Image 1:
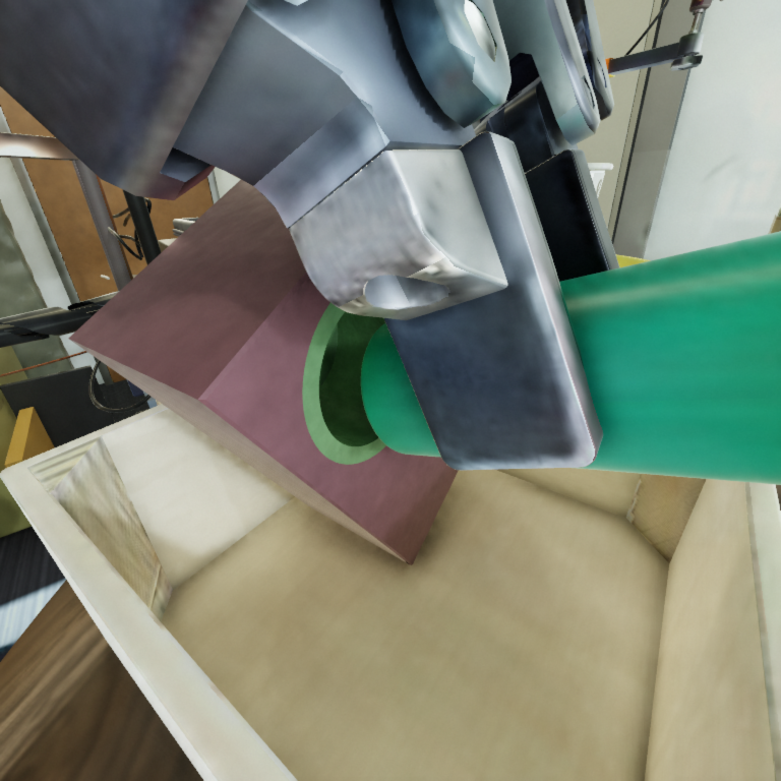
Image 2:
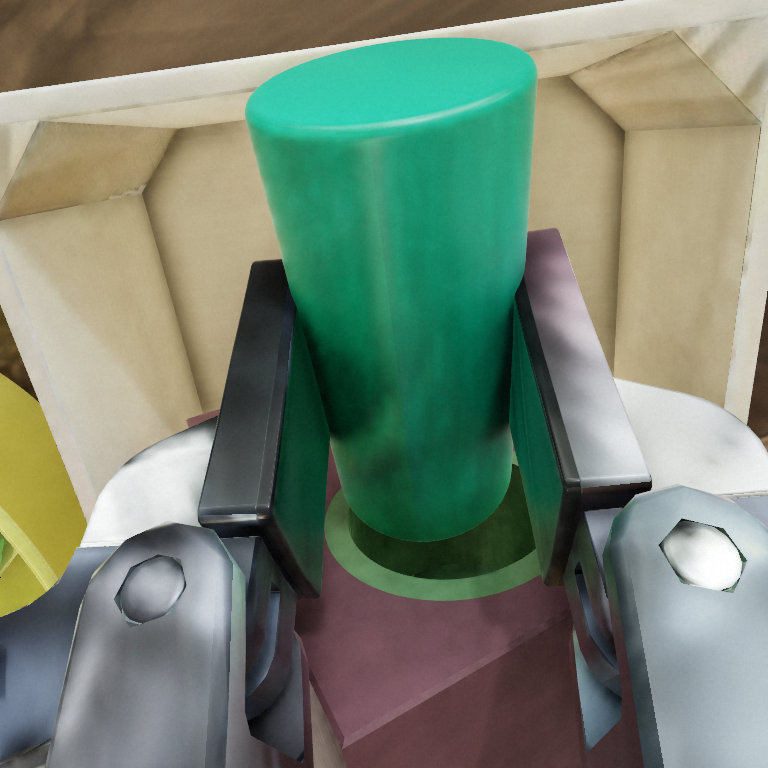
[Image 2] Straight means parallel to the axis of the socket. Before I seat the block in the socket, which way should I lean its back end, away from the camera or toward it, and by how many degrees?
Away from the camera, by 19 degrees.

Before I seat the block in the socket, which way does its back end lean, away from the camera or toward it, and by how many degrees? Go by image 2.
Toward the camera, by 19 degrees.

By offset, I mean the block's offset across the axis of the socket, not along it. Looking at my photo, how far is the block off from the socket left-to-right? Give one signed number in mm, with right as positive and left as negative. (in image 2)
-3.3 mm

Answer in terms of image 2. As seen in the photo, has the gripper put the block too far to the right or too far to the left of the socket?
It has put it too far to the left.

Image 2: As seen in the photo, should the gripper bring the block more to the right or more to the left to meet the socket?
It should bring it more to the right.

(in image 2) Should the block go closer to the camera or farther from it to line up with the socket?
Closer
